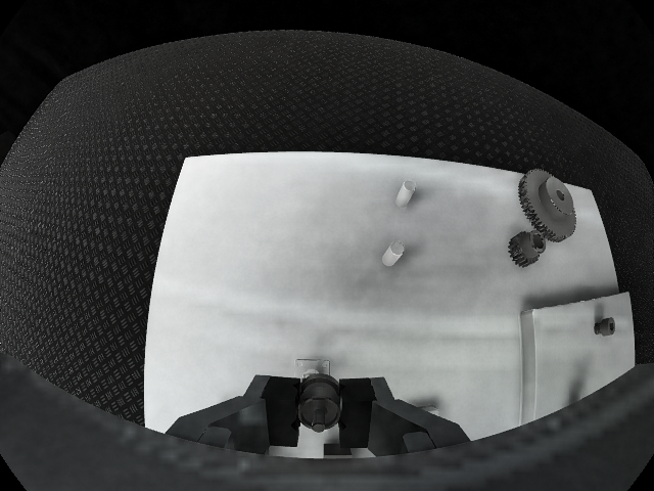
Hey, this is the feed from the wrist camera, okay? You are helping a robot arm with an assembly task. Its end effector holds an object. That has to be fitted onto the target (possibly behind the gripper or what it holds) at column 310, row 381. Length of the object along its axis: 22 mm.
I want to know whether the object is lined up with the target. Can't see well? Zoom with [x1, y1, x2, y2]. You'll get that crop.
[250, 340, 360, 450]
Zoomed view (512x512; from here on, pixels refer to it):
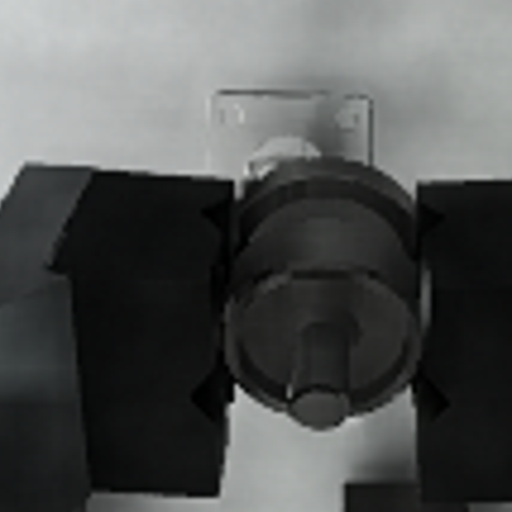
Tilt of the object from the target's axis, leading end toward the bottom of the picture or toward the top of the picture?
up
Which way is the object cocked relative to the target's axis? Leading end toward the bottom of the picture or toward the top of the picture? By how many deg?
20 degrees up
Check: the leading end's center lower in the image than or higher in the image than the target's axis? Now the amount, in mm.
0.4 mm higher
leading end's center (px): (326, 237)
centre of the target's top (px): (282, 192)
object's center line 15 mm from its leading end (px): (322, 346)
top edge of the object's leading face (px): (326, 153)
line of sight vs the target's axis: 9 degrees
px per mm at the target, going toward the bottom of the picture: 9.8
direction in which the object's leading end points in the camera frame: [0.00, 0.02, 1.00]
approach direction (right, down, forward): [-0.02, 0.36, 0.93]
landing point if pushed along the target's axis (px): (328, 188)
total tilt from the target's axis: 20 degrees
